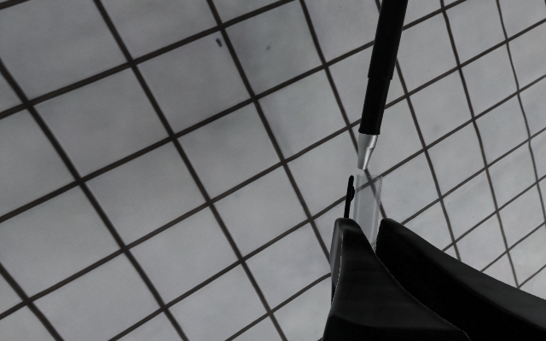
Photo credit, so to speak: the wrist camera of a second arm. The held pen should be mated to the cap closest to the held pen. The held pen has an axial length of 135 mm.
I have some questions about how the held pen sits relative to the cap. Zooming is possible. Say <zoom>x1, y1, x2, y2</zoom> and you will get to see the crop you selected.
<zoom>310, 100, 410, 200</zoom>
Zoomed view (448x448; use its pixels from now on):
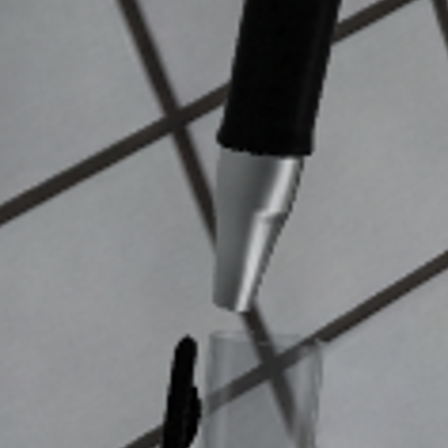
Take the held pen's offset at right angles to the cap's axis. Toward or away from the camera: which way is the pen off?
Away from the camera
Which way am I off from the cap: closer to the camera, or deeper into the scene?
Deeper into the scene.
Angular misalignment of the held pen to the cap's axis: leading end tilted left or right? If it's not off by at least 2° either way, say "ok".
Left
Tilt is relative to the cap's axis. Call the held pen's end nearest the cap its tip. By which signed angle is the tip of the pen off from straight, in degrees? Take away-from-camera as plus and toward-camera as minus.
+7°
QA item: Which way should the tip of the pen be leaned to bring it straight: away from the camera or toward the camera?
The tip should be leaned 7° toward the camera.
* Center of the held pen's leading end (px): (231, 308)
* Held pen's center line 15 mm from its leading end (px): (262, 152)
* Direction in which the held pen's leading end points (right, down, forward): [-0.11, 0.96, 0.27]
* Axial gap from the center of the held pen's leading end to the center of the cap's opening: 1.4 mm
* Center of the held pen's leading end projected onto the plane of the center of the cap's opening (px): (230, 323)
